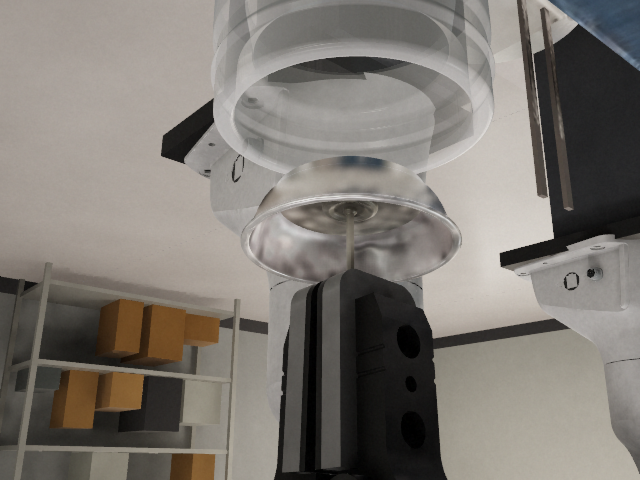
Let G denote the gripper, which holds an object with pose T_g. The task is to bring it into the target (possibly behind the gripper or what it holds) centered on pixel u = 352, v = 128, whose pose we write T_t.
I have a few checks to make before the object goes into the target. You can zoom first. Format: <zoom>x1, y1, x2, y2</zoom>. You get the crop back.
<zoom>150, 0, 540, 390</zoom>
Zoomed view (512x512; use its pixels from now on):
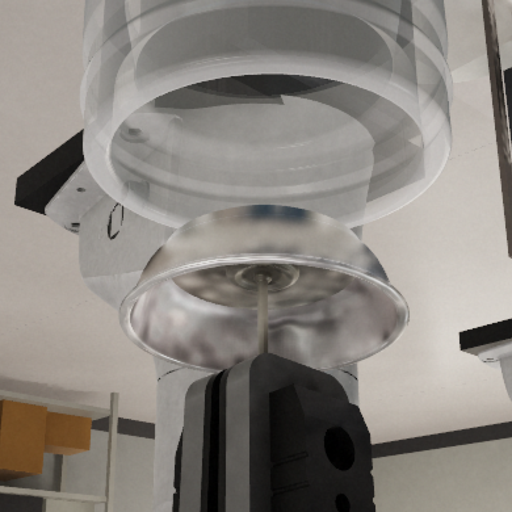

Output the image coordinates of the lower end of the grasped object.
[262, 248]

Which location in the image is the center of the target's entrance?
[265, 168]

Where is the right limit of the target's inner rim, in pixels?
[424, 166]

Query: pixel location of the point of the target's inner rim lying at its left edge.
[109, 170]

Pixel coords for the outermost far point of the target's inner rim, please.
[265, 233]

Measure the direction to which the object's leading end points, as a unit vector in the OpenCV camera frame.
[0.02, -0.91, 0.42]

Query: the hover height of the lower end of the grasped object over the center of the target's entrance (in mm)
13

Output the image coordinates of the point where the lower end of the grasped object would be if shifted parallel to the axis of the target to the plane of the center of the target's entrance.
[262, 182]

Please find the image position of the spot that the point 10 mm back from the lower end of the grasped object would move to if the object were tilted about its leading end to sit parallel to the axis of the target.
[262, 302]

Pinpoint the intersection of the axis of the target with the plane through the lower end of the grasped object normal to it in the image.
[266, 235]

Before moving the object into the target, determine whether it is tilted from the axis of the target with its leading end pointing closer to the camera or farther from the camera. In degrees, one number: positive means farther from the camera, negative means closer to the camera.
6

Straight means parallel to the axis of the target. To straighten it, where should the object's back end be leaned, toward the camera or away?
It should be leaned away from the camera.

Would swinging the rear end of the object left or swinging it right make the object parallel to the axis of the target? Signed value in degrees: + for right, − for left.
0

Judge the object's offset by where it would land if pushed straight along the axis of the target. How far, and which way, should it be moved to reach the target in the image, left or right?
1 mm right

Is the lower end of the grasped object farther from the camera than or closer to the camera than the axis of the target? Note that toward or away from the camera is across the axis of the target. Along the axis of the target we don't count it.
farther

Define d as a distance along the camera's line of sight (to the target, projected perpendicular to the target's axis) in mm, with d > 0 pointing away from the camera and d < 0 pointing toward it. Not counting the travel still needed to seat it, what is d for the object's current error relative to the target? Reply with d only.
5
